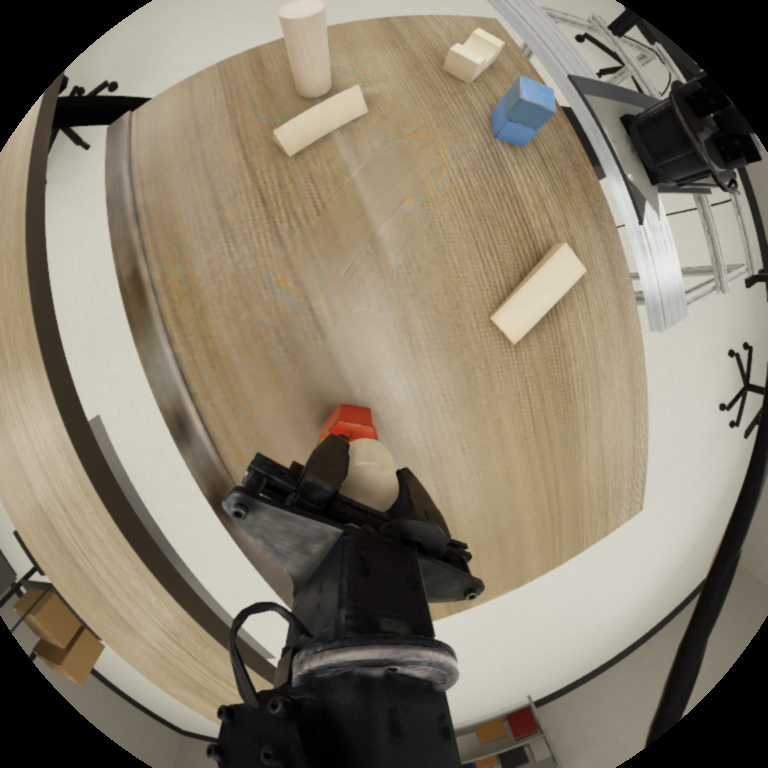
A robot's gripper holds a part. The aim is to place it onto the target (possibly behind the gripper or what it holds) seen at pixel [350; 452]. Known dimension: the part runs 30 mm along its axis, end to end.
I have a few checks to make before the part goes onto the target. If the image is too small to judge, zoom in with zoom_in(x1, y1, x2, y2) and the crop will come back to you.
zoom_in(260, 370, 440, 550)
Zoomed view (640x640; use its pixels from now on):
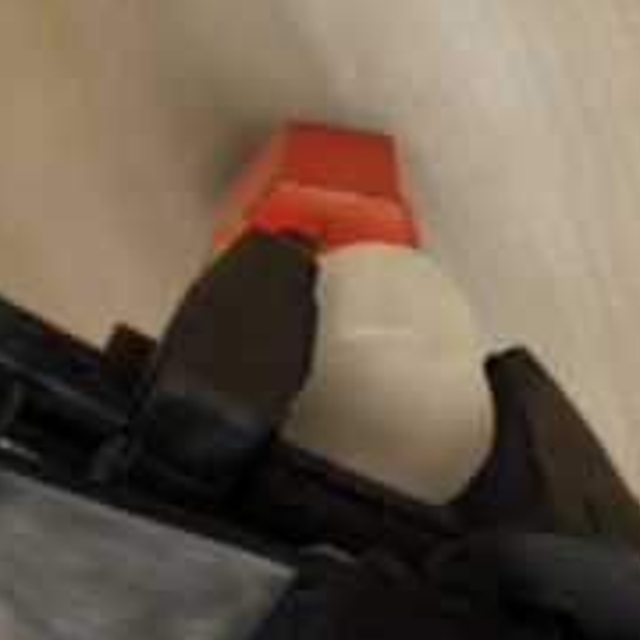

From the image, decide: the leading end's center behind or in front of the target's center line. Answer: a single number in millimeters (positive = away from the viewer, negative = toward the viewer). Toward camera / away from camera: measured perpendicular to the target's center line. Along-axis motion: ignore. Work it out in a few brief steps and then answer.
Leading end at (373, 330), target at (320, 292)
Gap along the axis ≈ 21.9 mm
Pushed straight on, it lands at (369, 275)
Its miss has a component of 16.8 px toward the viewer
Scale that way ≈ 5.35 px/mm
Offset = 16.8 / 5.35 = 3.1 mm
Final answer: -3.1

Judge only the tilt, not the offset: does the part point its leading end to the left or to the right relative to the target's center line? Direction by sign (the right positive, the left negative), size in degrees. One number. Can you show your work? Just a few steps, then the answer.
Leading end at (373, 330)
30 mm back along its center line: (380, 432)
If it were straight, that would be at (380, 430)
The difference has a component of 0.4 px to the right
At about 7.88 px/mm, that's 0.4 / 7.88 = 0.1 mm
Its back end leans asin(0.1 / 30) = 0° that way
Final answer: 0

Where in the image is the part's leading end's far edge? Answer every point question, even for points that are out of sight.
(373, 413)

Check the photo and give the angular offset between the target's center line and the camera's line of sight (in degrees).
24

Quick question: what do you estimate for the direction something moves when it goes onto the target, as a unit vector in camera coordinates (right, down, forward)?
[-0.09, -0.19, 0.98]

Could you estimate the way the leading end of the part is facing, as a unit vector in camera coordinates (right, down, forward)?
[-0.09, -0.20, 0.98]
